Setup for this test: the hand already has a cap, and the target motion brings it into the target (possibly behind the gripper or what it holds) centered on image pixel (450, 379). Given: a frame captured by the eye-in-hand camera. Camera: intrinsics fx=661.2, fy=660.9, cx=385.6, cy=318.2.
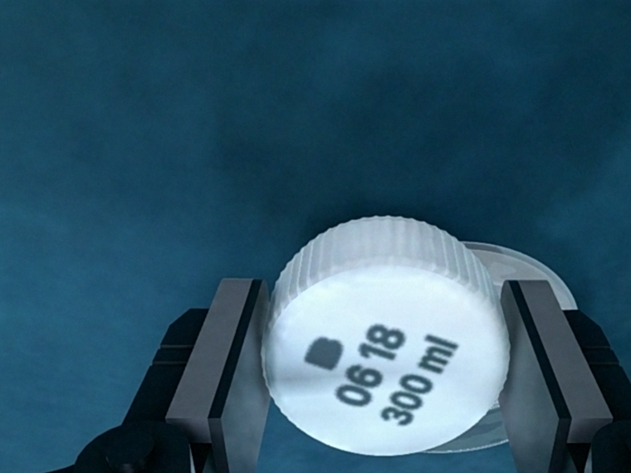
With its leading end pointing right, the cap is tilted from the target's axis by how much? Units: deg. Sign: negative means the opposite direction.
-1

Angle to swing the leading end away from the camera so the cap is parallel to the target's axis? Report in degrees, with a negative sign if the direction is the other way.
-12

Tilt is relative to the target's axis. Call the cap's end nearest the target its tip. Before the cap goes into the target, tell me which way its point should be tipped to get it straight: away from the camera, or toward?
Toward

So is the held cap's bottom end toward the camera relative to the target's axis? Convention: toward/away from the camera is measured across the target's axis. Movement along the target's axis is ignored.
Yes

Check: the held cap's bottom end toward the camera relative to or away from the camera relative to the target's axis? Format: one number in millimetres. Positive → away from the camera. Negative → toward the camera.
-29.1
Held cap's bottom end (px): [384, 312]
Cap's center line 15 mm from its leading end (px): [385, 363]
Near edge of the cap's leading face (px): [373, 214]
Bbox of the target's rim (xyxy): [318, 282, 585, 451]
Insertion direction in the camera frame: [-0.02, -0.72, 0.69]
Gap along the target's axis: 6.2 mm
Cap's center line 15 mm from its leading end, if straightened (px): [386, 376]
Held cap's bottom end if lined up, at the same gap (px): [453, 402]
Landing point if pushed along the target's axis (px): [383, 288]
